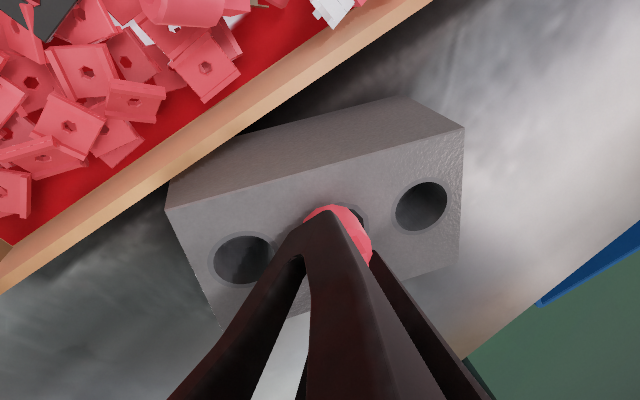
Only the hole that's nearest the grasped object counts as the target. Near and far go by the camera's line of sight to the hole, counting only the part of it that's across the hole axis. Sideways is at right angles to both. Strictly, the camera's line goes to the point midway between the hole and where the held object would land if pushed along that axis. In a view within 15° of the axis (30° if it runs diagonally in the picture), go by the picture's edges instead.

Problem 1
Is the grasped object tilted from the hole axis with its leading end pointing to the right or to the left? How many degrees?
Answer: Right, 1°
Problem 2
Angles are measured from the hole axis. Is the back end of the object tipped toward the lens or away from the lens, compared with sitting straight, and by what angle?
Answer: Toward the lens, 5°
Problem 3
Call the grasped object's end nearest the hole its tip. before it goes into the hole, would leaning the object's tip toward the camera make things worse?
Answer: no
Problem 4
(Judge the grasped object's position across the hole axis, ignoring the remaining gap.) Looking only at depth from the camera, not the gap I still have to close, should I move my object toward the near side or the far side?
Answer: Toward the far side.
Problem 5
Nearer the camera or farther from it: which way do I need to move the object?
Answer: Farther from it.
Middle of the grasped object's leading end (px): (328, 229)
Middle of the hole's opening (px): (336, 233)
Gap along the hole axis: 2 mm
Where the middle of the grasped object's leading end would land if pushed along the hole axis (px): (326, 226)
